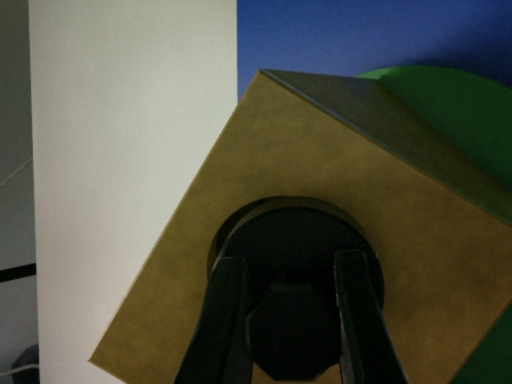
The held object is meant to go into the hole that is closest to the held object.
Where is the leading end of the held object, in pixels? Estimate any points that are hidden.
(298, 272)
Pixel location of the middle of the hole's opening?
(283, 271)
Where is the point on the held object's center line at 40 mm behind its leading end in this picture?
(293, 332)
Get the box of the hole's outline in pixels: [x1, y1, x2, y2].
[206, 195, 361, 343]
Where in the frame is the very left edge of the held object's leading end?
(220, 267)
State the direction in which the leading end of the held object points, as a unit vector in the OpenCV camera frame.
[0.09, -0.17, 0.98]
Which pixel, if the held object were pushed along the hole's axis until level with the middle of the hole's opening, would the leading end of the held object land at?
(298, 267)
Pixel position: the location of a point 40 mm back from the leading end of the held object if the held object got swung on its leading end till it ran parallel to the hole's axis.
(297, 338)
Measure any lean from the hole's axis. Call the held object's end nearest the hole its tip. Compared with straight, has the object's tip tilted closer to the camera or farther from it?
Farther from the camera.
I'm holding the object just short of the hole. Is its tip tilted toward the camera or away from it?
Away from the camera.
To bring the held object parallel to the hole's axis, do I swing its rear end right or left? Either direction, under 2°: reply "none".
none
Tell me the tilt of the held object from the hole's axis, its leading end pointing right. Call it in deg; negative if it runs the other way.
1
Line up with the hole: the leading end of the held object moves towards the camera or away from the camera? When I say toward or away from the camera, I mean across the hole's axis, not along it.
Away
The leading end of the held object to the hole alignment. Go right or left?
Left
